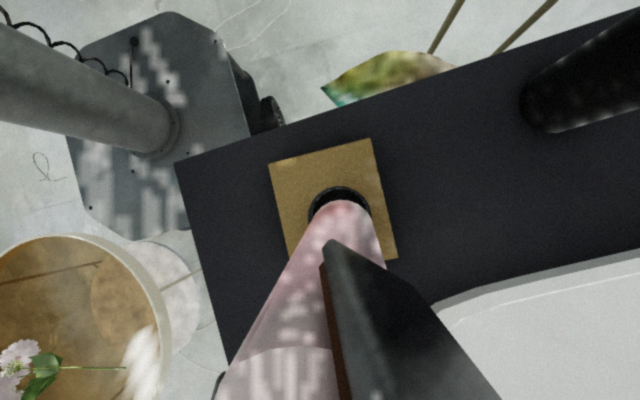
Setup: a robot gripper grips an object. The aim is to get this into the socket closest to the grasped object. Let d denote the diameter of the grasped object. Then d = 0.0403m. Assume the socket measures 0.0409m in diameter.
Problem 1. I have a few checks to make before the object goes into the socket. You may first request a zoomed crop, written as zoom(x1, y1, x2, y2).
zoom(180, 90, 490, 400)
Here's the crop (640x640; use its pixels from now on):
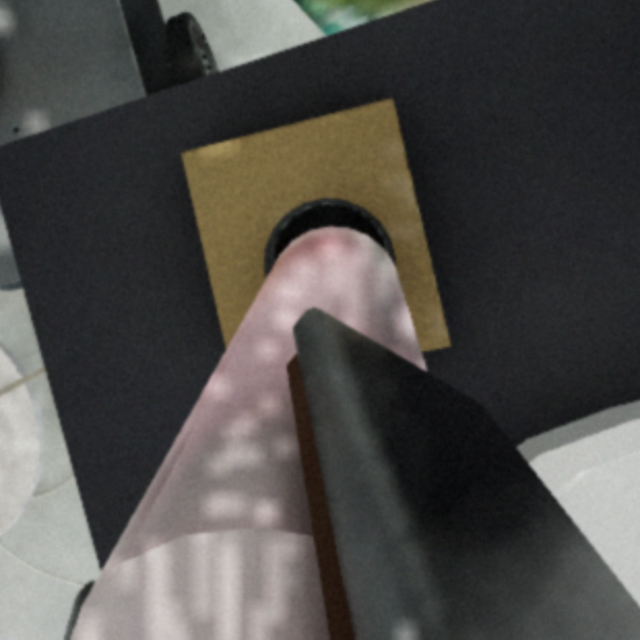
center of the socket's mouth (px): (328, 264)
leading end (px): (334, 289)
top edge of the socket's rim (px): (328, 202)
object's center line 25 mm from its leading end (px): (330, 320)
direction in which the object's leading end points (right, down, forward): [0.13, -0.20, 0.97]

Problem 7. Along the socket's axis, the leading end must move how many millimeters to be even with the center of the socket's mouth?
Hard to tell when looking along the axis: about 6 to 22 mm. A side view would help.
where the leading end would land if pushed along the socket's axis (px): (334, 284)
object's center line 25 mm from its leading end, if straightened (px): (332, 302)
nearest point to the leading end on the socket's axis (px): (327, 266)

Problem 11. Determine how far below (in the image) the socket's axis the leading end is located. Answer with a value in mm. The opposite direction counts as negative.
+7.1

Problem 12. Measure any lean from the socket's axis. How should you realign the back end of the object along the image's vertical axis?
Tilt it up

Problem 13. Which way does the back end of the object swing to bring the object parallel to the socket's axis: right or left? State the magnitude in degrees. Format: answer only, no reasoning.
1.0° right
